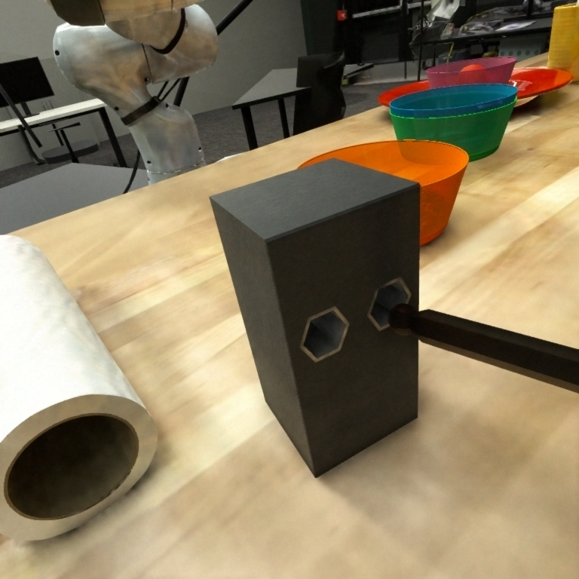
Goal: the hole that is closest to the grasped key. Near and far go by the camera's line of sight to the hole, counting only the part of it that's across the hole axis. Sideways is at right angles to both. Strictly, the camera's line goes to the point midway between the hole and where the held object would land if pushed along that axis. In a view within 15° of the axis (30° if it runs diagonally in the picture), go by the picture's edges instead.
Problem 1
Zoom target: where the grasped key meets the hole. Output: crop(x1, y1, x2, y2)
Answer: crop(330, 220, 540, 430)
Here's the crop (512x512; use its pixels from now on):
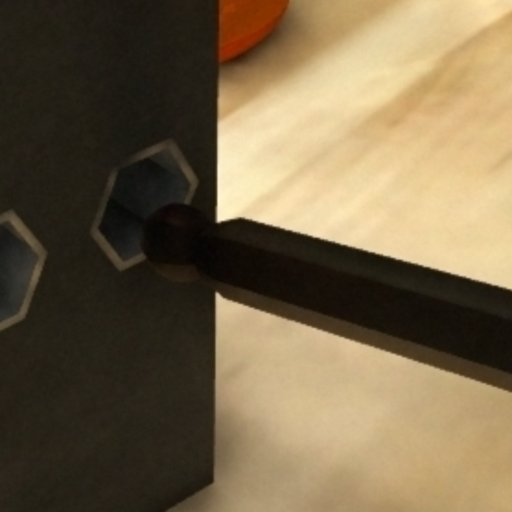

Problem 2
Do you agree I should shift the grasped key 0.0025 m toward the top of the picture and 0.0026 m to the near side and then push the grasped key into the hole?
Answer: No. Swing the grasped key's rear end 16.7 degrees toward the bottom of the picture and 11.1 degrees to the near side, pivoting on its leading end. Then make that move, and slide it straight in.
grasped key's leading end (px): (151, 234)
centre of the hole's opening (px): (145, 205)
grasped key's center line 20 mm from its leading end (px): (307, 281)
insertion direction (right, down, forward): [-0.46, -0.41, 0.79]
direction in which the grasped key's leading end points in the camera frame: [-0.72, -0.23, 0.66]
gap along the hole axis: 0.0012 m
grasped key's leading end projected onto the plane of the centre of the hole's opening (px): (144, 229)
